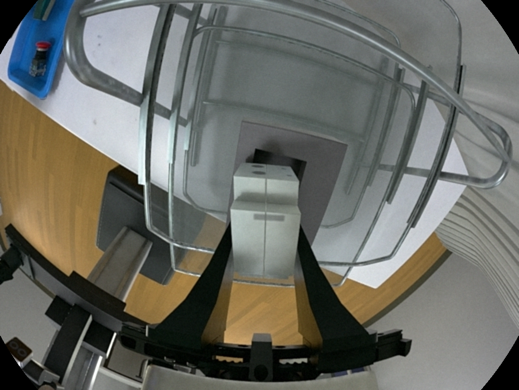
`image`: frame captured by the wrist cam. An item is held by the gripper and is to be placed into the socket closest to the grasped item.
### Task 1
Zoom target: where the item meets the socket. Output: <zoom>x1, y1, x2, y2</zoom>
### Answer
<zoom>190, 110, 410, 330</zoom>
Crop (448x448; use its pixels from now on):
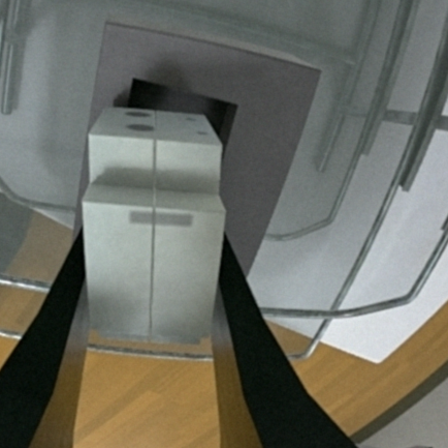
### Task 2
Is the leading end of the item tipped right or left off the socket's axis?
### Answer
right
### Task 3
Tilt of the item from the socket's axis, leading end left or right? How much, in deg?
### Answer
3.8 degrees right
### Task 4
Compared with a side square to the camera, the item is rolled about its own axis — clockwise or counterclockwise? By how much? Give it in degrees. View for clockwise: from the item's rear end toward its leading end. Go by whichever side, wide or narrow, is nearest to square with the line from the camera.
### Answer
0.7 degrees clockwise
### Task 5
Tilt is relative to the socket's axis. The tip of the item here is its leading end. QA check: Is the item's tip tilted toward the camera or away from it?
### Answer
The tip is tilted 3.6° away from the camera.
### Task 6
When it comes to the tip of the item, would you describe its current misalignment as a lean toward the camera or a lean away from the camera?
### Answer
Away
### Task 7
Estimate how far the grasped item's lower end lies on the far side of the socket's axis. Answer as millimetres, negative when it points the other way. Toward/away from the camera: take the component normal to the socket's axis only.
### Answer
2.0
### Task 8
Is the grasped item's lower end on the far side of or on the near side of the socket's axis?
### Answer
far side
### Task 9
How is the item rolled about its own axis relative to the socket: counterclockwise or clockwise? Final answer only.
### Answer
counterclockwise
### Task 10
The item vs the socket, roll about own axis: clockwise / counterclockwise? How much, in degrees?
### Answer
10.3 degrees counterclockwise
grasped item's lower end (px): [152, 202]
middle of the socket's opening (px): [164, 186]
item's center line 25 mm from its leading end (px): [152, 240]
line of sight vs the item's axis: 27.4 degrees
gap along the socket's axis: 6.7 mm
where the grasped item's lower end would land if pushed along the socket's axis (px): [151, 193]
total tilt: 5.2 degrees
